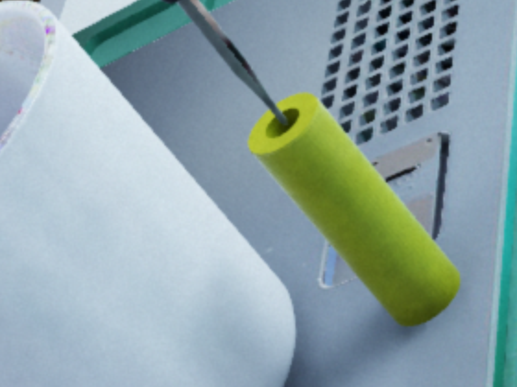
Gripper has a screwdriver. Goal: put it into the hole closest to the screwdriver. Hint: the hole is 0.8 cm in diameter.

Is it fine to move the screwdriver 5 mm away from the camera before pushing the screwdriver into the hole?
Yes. It's already straight, so go ahead.
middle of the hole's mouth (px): x=282, y=123
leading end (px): x=287, y=125
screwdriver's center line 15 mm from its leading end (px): x=241, y=68
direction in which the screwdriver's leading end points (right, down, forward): [0.57, 0.69, 0.44]
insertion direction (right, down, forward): [0.58, 0.67, 0.47]
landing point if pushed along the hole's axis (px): x=291, y=130
